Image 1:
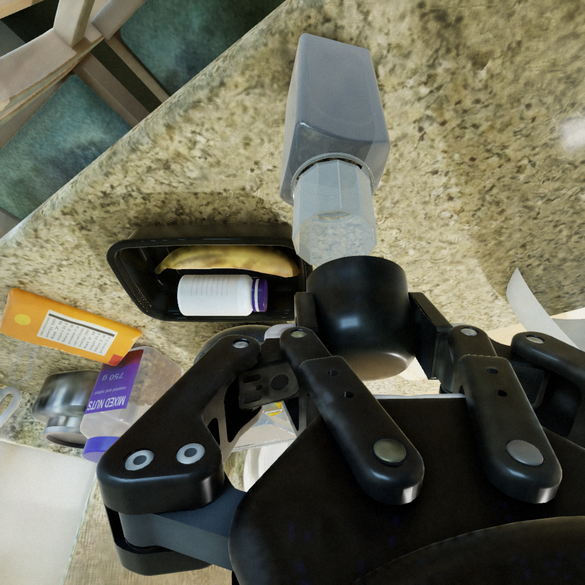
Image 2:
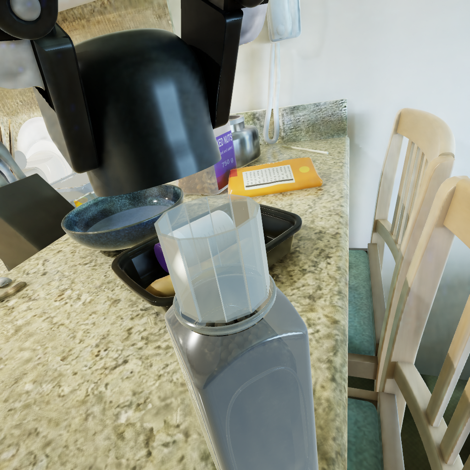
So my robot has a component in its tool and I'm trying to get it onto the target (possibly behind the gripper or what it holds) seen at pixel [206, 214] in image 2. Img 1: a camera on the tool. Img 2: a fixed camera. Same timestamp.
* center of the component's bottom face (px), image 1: (355, 283)
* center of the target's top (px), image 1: (334, 241)
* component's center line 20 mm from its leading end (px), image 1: (358, 322)
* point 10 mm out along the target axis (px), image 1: (335, 257)
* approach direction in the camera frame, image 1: [0.03, -0.80, 0.60]
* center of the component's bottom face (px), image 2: (159, 174)
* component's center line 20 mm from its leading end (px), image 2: (140, 117)
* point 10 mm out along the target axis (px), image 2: (201, 189)
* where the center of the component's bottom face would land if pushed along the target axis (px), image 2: (171, 217)
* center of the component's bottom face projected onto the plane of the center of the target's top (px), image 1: (353, 256)
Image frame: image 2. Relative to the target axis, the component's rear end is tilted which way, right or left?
left
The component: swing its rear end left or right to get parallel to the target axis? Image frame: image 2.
right
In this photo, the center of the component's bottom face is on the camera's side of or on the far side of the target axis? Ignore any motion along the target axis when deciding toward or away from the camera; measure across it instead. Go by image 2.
far side
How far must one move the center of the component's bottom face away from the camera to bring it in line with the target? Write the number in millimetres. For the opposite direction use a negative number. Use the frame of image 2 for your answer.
-4.7
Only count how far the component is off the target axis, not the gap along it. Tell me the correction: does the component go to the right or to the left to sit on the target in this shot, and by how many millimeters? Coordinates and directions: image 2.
To the right, 13.2 millimeters
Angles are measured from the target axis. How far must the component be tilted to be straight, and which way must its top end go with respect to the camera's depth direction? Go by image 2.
6 degrees, top end toward the camera
